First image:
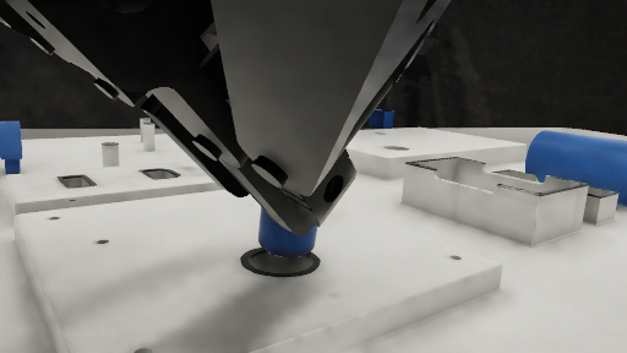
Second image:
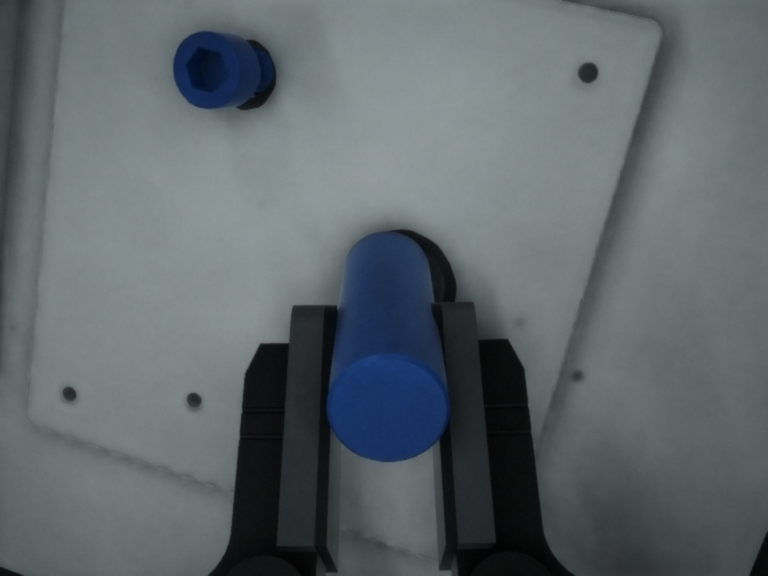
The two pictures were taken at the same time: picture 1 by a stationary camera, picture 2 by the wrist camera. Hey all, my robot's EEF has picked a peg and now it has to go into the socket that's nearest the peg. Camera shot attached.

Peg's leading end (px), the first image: (286, 241)
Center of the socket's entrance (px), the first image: (281, 260)
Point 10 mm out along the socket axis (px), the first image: (282, 225)
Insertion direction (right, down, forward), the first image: [-0.05, 0.98, 0.22]
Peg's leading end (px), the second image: (386, 271)
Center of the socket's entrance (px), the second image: (399, 285)
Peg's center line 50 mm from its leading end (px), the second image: (386, 410)
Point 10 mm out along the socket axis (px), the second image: (387, 298)
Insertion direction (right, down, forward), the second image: [0.24, -0.24, 0.94]
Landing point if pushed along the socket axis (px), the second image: (391, 266)
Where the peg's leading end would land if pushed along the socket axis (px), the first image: (285, 255)
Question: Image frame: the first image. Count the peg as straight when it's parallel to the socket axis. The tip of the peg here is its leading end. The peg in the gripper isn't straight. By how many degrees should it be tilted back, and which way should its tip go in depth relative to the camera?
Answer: 15°, tip toward the camera
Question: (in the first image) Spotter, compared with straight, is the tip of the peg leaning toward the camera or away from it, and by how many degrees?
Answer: Away from the camera, 15°
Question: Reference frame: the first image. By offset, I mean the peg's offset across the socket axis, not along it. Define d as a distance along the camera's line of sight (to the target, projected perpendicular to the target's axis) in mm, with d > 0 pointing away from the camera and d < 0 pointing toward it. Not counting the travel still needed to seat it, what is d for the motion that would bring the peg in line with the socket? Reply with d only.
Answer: -3.6
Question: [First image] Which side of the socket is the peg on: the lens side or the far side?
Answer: the far side
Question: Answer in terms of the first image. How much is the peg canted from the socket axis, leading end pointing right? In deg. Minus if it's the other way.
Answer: -4
